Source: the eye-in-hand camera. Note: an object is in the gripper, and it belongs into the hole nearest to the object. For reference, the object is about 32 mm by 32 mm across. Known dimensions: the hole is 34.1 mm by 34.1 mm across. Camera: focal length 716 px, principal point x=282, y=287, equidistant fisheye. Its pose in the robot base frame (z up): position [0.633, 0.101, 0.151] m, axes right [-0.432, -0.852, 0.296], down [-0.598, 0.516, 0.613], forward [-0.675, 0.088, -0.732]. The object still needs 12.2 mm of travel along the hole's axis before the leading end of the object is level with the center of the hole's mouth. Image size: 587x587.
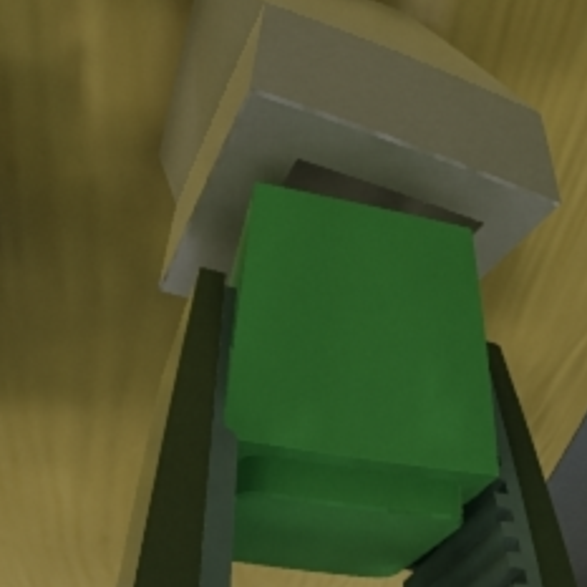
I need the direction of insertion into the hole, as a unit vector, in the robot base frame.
[0.08, -0.44, -0.89]
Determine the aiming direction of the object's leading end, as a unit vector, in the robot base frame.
[0.02, -0.41, -0.91]
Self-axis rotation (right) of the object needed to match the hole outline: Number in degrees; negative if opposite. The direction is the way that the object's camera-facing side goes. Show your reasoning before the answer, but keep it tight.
Across its leading end, its midline runs from x=236, y=254 to x=432, y=293
Matched to the hole, that would run from x=240, y=244 to x=425, y=302
So it's rolled about 9° left
So: 9
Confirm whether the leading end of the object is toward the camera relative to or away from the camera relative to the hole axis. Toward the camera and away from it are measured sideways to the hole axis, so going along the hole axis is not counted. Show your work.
Leading end at x=337, y=274, hole at x=350, y=249
Gap along the axis ≈ 12.2 mm
Pushed straight in, it lands at x=339, y=214
Its miss has a component of 34.6 px toward the camera
Scale that way ≈ 3.64 px/mm
Offset = 34.6 / 3.64 = 9.5 mm
So: Toward
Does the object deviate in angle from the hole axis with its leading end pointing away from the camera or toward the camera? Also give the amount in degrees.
Away, 4°
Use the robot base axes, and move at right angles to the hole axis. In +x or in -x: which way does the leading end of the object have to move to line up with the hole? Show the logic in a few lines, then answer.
Move right ≈ 2.1 mm, along [-0.39, -0.84, 0.38]
Move away from the camera ≈ 9.5 mm, along [-0.92, 0.32, -0.24]
x: 2.1 × -0.39 + 9.5 × -0.92 = -9.6 mm
So: -x
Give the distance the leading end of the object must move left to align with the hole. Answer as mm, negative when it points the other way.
-2.1
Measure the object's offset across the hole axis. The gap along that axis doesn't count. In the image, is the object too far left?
Yes
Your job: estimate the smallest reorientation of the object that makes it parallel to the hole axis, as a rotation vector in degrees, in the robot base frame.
[-2, -4, 2]
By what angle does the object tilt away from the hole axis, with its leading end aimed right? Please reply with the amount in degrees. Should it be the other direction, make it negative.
-1
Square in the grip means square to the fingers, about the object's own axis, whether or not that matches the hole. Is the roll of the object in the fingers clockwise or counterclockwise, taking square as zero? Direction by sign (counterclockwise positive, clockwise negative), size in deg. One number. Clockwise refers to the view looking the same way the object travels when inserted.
6
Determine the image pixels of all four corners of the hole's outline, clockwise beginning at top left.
x=297, y=158, x=484, y=223, x=390, y=318, x=229, y=273
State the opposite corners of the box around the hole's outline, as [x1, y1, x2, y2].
[229, 158, 484, 318]
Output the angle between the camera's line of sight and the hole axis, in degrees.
53°
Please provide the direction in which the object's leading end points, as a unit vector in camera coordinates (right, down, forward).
[0.07, -0.78, 0.62]
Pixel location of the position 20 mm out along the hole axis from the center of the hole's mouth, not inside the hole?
x=347, y=348
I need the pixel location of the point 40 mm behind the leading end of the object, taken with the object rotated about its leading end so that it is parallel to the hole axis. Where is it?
x=323, y=526
